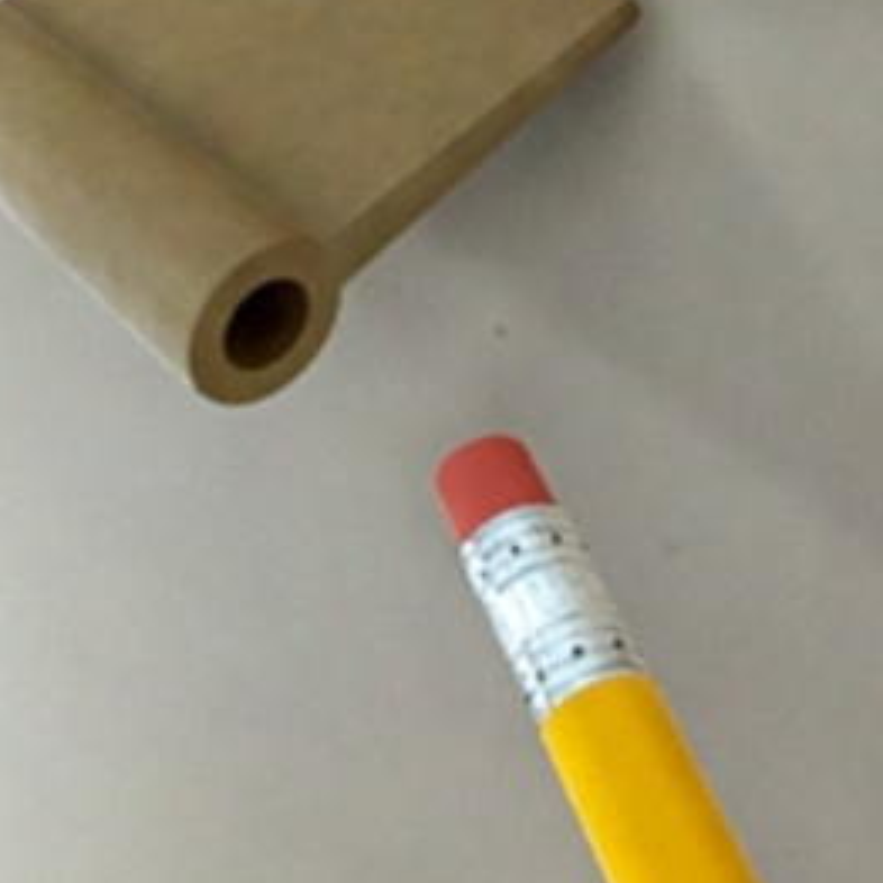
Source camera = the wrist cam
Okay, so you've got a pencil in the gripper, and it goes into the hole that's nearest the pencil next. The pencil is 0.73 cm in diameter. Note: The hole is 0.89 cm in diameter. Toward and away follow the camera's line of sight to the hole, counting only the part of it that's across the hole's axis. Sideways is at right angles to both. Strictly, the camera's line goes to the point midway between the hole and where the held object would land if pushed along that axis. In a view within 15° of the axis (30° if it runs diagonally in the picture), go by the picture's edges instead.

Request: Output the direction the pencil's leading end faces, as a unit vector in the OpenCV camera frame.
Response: [-0.25, -0.65, 0.72]

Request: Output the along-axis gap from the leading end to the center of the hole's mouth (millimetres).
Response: 28.7 mm

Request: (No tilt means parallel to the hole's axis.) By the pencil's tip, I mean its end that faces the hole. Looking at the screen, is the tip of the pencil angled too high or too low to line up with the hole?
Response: Too high

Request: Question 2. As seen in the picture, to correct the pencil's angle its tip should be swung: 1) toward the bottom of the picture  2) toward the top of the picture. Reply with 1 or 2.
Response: 1

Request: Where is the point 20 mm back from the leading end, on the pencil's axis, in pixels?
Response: (610, 734)

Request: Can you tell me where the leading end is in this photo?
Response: (478, 463)

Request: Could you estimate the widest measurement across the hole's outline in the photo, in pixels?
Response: 108 px

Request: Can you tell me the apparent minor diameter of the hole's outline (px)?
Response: 68 px

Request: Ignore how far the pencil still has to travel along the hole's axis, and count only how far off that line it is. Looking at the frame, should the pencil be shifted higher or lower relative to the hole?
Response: Lower

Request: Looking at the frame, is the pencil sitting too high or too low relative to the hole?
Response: Too high

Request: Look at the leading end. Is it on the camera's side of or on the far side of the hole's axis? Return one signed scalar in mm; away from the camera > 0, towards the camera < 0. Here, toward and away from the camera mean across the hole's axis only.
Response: -8.7

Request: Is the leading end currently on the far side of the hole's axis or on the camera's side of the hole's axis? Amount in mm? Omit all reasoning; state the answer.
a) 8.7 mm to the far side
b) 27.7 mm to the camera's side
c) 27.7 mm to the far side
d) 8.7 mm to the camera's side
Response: d

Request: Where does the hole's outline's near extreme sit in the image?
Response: (239, 302)

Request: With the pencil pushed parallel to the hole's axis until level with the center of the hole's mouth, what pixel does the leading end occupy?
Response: (229, 259)

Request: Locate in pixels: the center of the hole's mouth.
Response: (266, 325)

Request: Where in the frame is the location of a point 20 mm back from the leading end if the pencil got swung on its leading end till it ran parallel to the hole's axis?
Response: (715, 658)

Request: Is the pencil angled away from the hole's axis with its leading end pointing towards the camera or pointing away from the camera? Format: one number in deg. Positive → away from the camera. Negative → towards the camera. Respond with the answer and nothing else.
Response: 3.7

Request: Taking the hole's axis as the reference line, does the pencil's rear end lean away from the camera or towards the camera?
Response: towards
